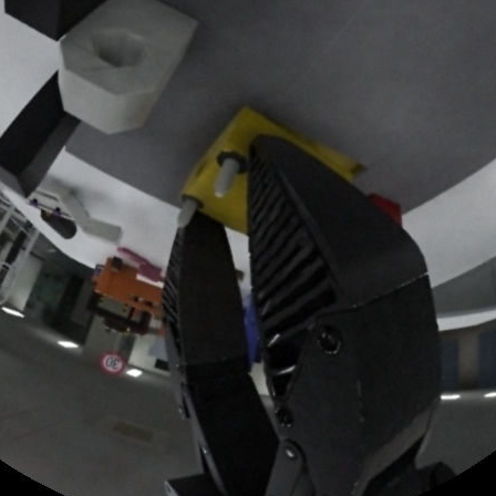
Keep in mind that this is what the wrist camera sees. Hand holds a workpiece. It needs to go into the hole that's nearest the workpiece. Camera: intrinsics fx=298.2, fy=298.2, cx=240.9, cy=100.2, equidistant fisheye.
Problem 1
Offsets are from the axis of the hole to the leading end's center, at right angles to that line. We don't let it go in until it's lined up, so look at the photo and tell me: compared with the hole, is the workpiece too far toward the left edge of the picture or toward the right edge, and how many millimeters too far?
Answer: Toward the left edge, 8.0 mm

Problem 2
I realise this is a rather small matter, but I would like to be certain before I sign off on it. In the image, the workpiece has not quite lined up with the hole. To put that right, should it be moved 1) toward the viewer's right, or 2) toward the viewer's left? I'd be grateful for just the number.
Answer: 1

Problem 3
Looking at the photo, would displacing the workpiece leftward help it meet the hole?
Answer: No

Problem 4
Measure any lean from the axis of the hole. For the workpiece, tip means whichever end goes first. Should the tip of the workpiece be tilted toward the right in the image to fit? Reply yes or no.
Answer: no

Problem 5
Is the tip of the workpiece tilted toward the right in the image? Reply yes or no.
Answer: yes

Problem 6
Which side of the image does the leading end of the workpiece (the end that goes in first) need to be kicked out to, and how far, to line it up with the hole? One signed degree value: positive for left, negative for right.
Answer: 7°

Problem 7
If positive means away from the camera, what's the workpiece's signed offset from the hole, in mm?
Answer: -9.6 mm

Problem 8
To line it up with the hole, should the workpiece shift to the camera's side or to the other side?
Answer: the other side

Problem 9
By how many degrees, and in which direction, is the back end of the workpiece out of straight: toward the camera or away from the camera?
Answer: 2°, toward the camera

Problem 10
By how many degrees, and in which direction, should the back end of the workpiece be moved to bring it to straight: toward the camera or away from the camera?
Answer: 2°, away from the camera

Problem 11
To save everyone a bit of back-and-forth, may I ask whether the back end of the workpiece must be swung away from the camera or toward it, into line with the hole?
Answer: Away
